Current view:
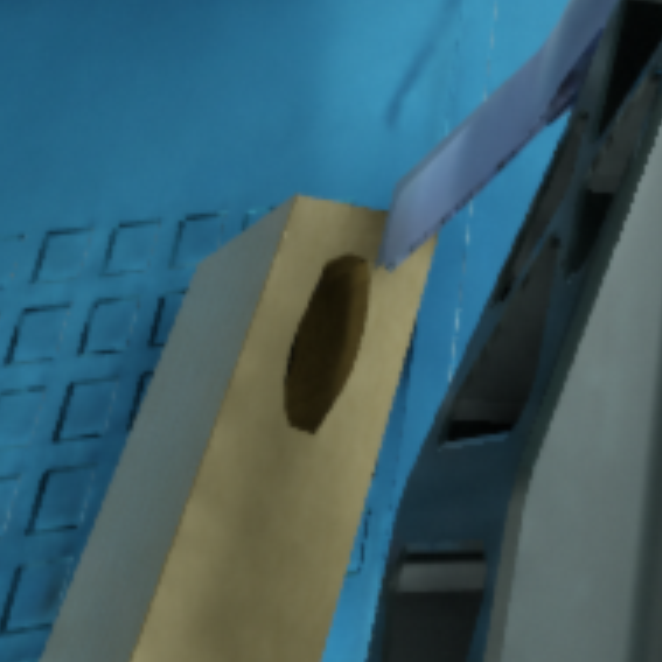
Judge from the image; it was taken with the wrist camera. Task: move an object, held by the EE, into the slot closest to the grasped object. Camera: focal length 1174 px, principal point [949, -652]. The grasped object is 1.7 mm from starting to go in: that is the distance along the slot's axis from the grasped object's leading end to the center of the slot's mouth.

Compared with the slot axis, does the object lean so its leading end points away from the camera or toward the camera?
Toward
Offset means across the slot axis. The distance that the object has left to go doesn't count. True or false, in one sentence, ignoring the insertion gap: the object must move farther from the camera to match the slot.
False, it must not move farther from the camera.
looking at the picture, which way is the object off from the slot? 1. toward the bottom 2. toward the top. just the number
2
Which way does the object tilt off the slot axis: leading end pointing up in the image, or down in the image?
Down
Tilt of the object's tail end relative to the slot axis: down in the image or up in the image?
Up
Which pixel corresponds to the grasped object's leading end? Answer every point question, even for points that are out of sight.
[390, 225]
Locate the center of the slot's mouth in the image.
[328, 339]
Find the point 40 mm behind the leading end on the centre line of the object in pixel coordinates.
[548, 83]
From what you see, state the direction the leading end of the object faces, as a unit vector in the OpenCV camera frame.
[-0.59, 0.67, 0.45]
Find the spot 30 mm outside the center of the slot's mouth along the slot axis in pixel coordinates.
[441, 283]
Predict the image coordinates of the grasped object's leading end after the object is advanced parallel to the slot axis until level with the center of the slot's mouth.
[385, 229]
